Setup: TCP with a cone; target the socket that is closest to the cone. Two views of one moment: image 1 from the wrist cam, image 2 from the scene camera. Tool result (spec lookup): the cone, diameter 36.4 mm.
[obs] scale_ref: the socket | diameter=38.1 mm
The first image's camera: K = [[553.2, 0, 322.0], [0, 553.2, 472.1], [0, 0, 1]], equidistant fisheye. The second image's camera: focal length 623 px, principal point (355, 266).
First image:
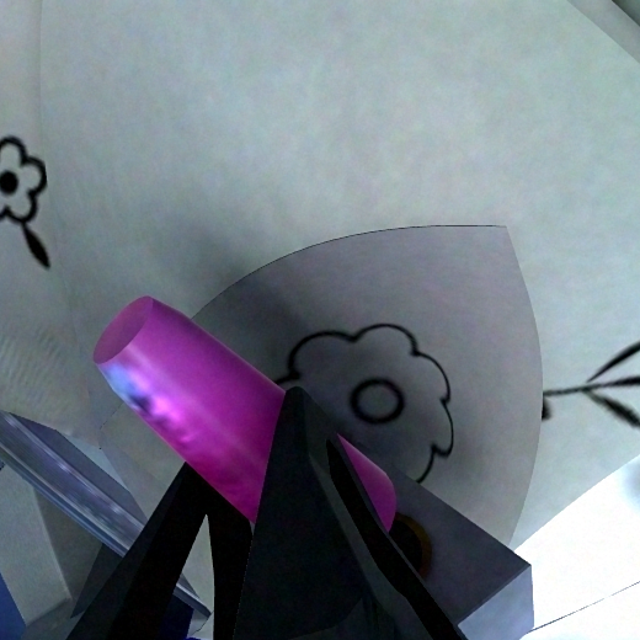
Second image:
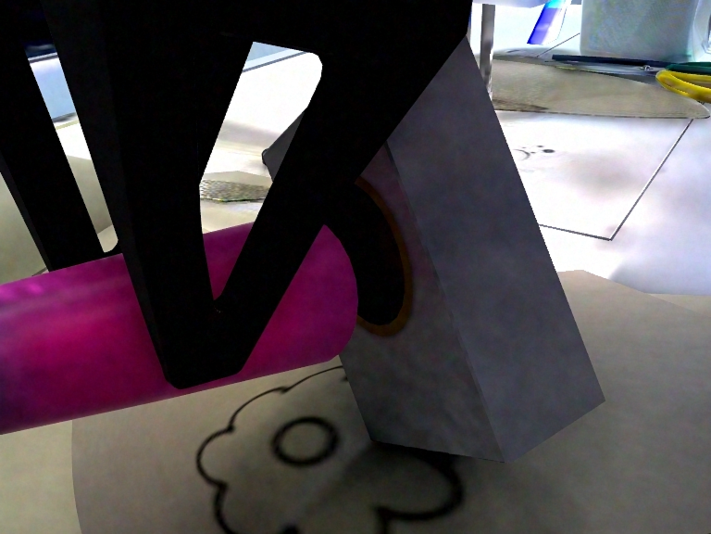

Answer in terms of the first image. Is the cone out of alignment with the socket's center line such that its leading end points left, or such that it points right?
right
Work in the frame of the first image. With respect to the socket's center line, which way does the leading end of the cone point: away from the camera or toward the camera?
away
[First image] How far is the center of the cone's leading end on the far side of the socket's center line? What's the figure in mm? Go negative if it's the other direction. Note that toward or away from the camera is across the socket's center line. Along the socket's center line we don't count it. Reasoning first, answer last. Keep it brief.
The first image: leading end at (339, 515), socket at (361, 560)
The second image: leading end at (300, 289), socket at (357, 254)
Let g be the gap along the axis, d the offset away from the first image's camera, and s the offset to the right in the first image
s ≈ -0.9 mm
In the first image it looks 14.6 mm out along the axis: 0.69 g + 0.72 d = 14.6
In the second image it looks 3.1 mm across the axis (down is positive): 0.96 d - 0.27 s = 3.1
Solving: g = 18.1 mm, d = 3.0 mm
Final answer: 3.0
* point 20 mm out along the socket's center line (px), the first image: (342, 515)
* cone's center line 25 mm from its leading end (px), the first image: (290, 474)
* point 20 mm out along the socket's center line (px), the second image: (288, 279)
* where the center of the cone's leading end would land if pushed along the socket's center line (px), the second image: (361, 265)
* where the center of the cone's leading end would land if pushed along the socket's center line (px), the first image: (355, 555)
